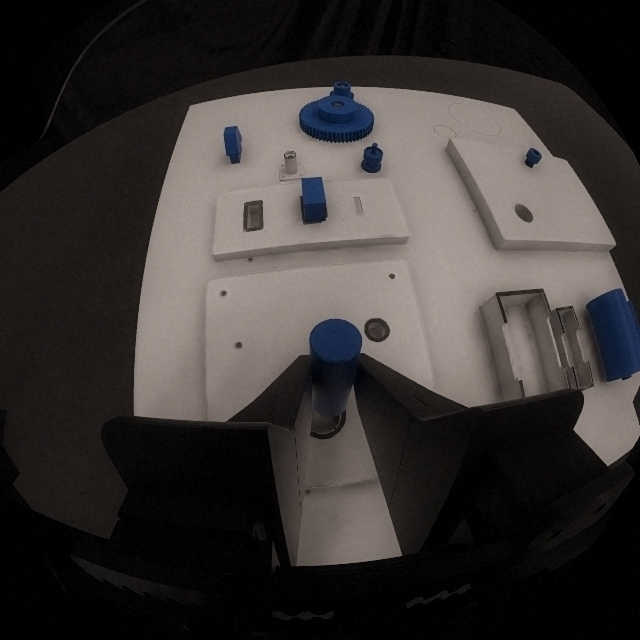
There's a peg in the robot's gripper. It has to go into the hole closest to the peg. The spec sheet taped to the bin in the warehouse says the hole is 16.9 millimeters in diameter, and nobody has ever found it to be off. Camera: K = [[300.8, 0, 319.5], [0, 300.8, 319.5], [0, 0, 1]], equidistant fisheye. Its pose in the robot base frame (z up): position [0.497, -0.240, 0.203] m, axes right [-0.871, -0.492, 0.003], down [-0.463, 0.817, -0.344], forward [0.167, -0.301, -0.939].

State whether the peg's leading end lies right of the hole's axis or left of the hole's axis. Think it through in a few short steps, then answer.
Lower end at (329,400), hole at (322,415)
Gap along the axis ≈ 5.2 mm
Pushed straight in, it lands at (329,401)
Its miss has a component of 7.1 px right
Scale that way ≈ 2.18 px/mm
Offset = 7.1 / 2.18 = 3.3 mm
So: Right
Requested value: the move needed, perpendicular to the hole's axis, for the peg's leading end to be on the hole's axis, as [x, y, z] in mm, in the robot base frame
[-0.4, 7.3, 0.0]
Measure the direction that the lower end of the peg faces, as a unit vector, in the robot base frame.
[-0.14, 0.26, -0.96]
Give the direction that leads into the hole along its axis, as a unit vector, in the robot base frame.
[0.00, 0.00, -1.00]
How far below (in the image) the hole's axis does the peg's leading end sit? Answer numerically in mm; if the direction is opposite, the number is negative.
-6.6
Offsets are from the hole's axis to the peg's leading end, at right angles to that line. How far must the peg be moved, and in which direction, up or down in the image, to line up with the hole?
6.6 mm down
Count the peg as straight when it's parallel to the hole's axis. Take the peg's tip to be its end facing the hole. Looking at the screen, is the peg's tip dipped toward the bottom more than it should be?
Yes
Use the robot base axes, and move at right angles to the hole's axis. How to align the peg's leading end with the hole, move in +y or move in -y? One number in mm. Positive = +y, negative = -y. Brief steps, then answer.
Move right ≈ -3.3 mm, along [-0.87, -0.49, 0.00]
Move down in the image ≈ 6.6 mm, along [-0.49, 0.87, 0.00]
y: -3.3 × -0.49 + 6.6 × 0.87 = 7.4 mm
So: 7.4
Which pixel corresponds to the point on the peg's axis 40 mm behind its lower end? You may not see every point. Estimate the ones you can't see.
(334,354)
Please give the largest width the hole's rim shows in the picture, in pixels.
38 px
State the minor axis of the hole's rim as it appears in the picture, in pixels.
36 px
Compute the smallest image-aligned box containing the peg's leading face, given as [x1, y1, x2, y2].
[311, 384, 348, 417]
